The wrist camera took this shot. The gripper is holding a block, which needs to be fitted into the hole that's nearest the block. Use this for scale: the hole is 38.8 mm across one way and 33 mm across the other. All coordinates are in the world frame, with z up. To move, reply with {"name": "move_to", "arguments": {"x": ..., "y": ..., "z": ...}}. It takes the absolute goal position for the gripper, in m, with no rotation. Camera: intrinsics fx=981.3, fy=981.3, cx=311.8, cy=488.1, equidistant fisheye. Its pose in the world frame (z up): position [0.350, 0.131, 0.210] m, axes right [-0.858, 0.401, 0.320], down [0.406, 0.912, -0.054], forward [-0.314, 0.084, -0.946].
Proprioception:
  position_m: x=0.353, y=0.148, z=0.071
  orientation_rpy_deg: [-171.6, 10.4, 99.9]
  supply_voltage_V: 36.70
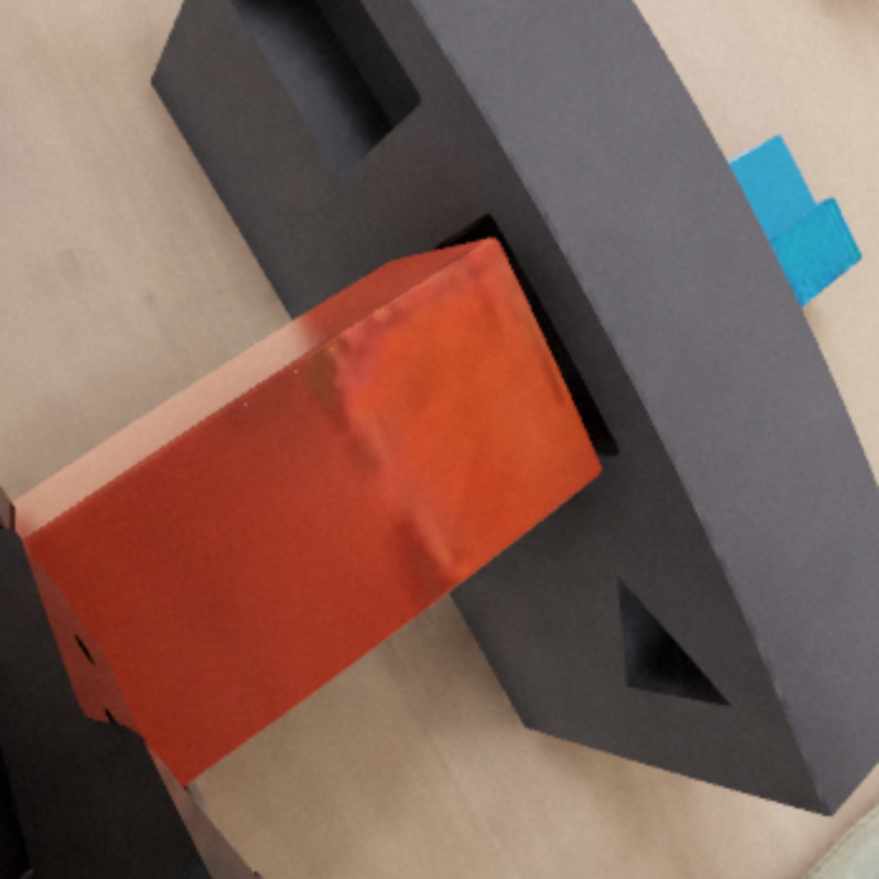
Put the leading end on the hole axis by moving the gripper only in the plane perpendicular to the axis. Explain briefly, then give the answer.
Now at x=0.353, y=0.148, z=0.071
Move by x=0.000, y=0.000, z=-0.003
x: 0.353 + 0.000 = 0.353
y: 0.148 + 0.000 = 0.148
z: 0.071 - 0.003 = 0.068
Answer: {"name": "move_to", "arguments": {"x": 0.353, "y": 0.148, "z": 0.068}}
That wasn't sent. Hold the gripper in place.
{"name": "move_to", "arguments": {"x": 0.353, "y": 0.148, "z": 0.071}}
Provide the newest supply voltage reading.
36.70 V
